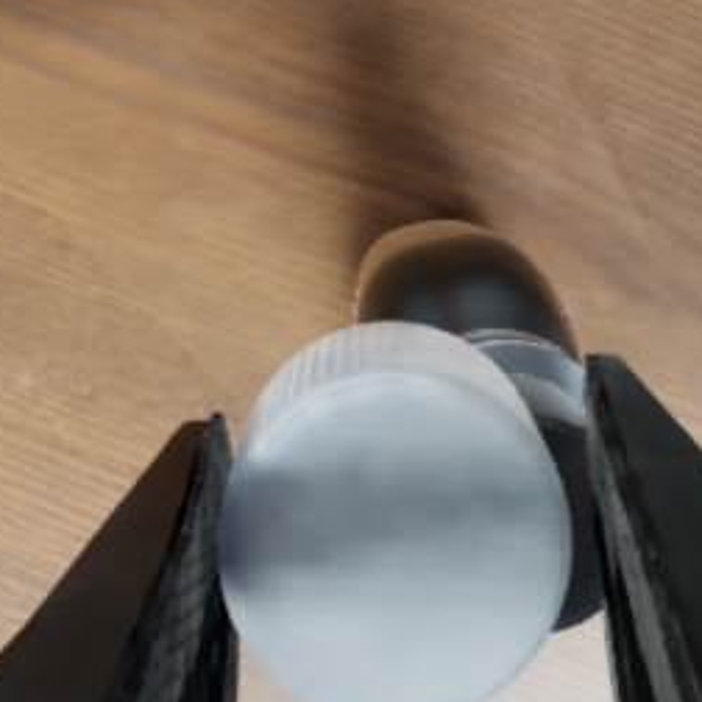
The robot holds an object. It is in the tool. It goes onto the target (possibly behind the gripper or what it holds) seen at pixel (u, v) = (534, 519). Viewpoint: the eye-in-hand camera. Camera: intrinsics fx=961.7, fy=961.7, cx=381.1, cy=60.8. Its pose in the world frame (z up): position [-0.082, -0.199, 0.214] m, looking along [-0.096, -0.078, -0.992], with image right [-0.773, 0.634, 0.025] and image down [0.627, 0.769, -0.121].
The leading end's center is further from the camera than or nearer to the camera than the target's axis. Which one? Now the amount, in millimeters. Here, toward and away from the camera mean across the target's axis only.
Nearer, 9.8 mm
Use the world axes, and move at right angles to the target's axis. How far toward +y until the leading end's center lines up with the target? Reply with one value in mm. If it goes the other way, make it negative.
13.5
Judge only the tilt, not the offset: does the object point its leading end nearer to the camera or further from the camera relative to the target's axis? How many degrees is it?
Nearer, 4.3°
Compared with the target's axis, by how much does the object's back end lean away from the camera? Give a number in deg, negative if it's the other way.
4.3
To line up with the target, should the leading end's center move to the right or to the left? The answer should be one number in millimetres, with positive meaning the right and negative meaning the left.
12.3
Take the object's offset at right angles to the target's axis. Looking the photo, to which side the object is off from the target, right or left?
Left
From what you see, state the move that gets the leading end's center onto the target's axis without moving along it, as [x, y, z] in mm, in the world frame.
[-8.0, 13.5, 0.0]
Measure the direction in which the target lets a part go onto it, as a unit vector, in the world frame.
[0.00, 0.00, -1.00]
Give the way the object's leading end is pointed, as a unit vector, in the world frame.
[-0.05, -0.06, -1.00]
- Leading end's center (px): (389, 474)
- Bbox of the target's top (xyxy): [424, 407, 641, 634]
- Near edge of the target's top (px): (497, 411)
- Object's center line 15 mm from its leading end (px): (395, 544)
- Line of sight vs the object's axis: 21.0°
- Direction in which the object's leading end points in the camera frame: [-0.02, 0.04, 1.00]
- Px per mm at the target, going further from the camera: 10.3
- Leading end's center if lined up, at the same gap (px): (539, 530)
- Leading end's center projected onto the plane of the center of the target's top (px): (388, 464)
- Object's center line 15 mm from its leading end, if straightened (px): (395, 529)
